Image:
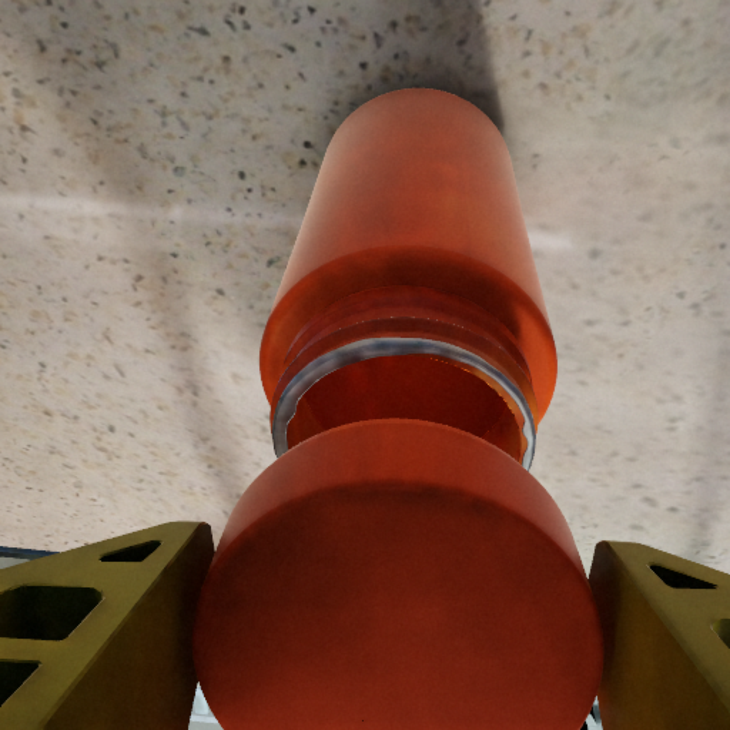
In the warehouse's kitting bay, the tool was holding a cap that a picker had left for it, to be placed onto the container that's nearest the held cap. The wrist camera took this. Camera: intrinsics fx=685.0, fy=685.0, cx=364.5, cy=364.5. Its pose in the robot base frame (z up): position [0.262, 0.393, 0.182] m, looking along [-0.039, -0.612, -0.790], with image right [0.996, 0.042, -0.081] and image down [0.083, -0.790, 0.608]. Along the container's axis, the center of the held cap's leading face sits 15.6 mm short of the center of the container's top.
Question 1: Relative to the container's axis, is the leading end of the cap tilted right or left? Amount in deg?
left, 1°
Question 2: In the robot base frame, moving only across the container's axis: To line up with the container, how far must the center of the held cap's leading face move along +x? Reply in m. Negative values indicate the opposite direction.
-0.0005
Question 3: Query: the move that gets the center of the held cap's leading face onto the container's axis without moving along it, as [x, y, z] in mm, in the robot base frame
[-0.5, 10.0, 0.0]
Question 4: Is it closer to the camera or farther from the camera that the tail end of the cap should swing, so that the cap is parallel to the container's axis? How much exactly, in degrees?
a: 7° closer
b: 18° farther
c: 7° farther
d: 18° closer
b
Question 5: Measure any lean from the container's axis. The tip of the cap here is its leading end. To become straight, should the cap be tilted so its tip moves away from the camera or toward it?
It should be tilted so its tip moves toward the camera.
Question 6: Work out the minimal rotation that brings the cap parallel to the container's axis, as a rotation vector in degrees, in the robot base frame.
[18, 0, 0]
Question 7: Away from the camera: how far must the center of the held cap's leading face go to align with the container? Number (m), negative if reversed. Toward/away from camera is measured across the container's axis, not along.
-0.0100
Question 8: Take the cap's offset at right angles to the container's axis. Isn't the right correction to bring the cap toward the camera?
Yes
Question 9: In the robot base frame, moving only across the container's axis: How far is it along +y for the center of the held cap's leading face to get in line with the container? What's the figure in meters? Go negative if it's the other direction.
0.0100
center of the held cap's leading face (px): [396, 573]
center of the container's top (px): [401, 449]
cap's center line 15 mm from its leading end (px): [394, 646]
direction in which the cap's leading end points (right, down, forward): [0.06, -0.33, 0.94]
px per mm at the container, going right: 6.4
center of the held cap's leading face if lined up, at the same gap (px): [397, 529]
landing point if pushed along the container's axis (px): [400, 493]
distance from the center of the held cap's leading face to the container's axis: 0.0100 m
